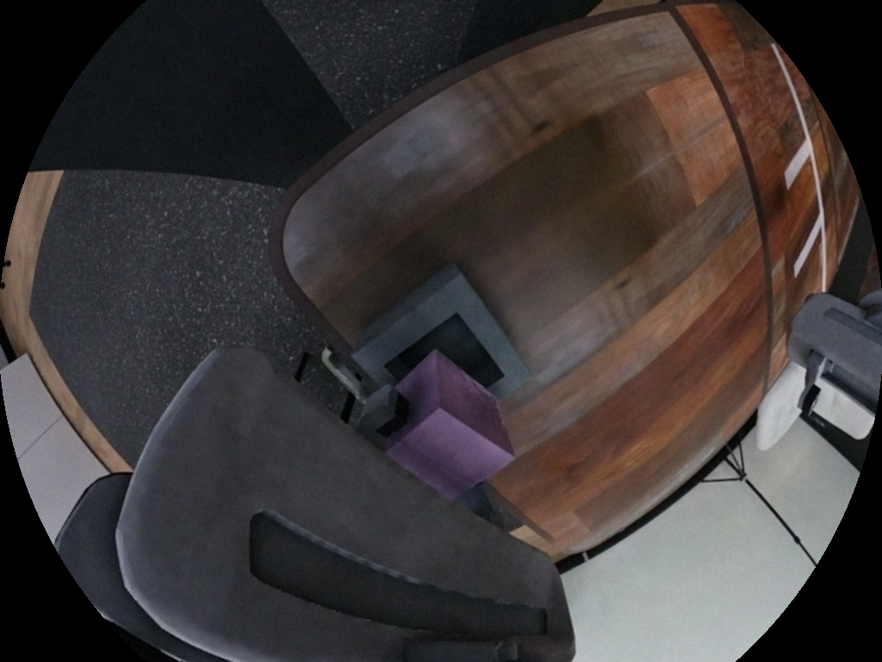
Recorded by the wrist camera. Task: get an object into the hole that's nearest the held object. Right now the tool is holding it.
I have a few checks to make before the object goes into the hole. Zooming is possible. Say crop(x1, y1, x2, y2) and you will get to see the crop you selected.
crop(300, 250, 530, 480)
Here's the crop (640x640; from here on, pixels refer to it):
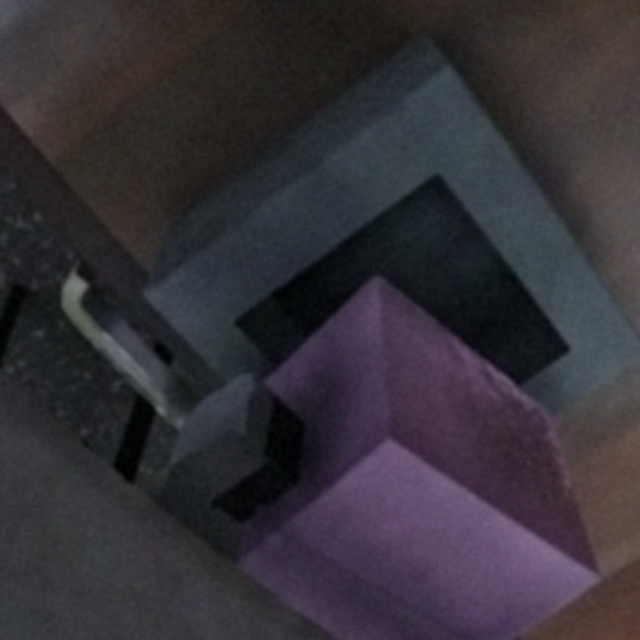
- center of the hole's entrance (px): [407, 337]
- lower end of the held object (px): [382, 419]
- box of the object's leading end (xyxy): [216, 271, 547, 535]
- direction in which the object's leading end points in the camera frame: [-0.05, -0.42, 0.91]
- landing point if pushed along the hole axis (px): [380, 406]
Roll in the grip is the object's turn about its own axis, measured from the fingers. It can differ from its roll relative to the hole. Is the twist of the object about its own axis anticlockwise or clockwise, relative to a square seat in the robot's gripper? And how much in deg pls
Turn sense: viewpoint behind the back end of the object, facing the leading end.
anticlockwise, 8 degrees
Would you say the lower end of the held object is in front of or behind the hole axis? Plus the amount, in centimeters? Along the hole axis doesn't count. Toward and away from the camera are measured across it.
behind, 1.5 cm
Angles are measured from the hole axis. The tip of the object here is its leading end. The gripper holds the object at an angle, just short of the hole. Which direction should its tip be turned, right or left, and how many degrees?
Left, 3 degrees
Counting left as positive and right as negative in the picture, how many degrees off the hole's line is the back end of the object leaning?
3°
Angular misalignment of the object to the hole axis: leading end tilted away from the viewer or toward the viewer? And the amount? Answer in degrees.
toward, 3 degrees
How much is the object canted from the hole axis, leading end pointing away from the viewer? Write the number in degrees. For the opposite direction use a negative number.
-3
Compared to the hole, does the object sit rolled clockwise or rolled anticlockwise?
anticlockwise
